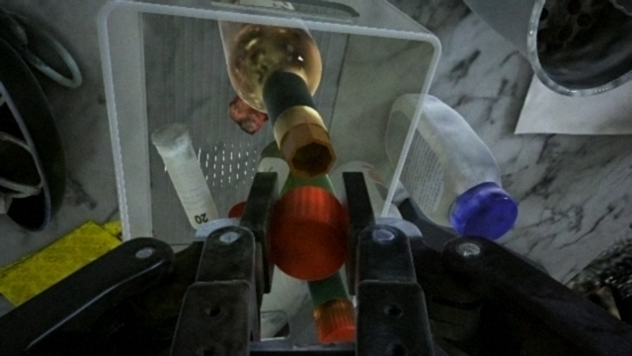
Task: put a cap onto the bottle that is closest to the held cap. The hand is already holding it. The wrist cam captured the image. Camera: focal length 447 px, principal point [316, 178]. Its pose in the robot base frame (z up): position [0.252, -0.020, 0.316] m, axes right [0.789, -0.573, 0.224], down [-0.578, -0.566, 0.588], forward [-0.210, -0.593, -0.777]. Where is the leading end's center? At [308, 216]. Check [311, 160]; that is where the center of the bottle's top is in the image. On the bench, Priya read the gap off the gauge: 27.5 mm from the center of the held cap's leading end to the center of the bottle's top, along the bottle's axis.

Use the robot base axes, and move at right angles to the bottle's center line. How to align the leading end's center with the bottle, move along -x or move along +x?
+x
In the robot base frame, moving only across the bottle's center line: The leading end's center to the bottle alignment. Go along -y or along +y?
-y
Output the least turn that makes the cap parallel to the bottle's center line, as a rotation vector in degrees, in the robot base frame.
[15, 3, 0]
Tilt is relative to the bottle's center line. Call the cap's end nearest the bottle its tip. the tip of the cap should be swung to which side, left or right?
left
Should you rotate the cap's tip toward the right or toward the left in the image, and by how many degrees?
Toward the left, 8.5°
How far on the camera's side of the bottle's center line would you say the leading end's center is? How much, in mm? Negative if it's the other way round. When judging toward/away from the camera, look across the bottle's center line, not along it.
-0.5
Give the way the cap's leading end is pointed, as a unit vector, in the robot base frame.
[0.06, -0.26, -0.96]
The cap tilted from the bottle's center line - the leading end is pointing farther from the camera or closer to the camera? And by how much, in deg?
13.1° farther
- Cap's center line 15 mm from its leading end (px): [309, 243]
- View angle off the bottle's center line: 36.7°
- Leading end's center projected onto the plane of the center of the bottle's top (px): [293, 168]
